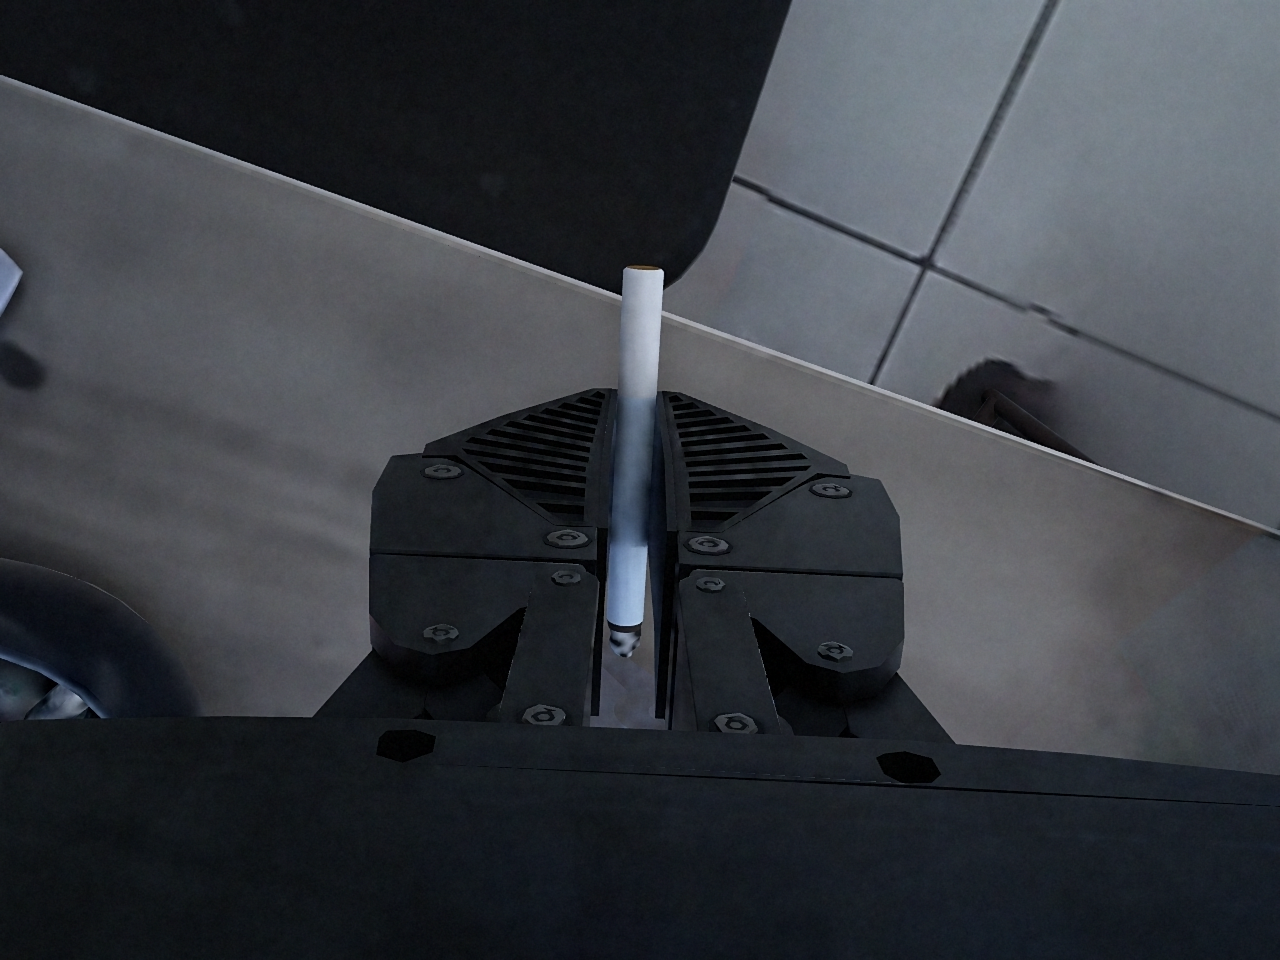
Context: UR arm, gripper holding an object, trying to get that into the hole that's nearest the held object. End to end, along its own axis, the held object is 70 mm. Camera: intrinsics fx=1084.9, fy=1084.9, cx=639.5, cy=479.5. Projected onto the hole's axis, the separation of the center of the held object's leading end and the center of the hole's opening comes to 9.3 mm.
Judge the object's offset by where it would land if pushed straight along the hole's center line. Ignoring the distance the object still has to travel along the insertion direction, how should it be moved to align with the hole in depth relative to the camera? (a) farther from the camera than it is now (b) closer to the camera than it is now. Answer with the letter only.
b
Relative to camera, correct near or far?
Near
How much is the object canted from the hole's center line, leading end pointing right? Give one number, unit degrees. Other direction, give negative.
0
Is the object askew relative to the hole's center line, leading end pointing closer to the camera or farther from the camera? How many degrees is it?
Farther, 4°
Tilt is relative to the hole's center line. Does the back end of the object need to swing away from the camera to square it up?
Yes
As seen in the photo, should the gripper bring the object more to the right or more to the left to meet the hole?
It should bring it more to the right.
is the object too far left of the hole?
yes
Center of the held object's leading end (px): (622, 654)
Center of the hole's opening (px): (677, 711)
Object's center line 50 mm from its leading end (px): (637, 387)
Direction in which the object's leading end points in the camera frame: [-0.05, 0.95, 0.31]
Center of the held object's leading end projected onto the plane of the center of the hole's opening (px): (620, 701)
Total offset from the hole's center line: 10.9 mm
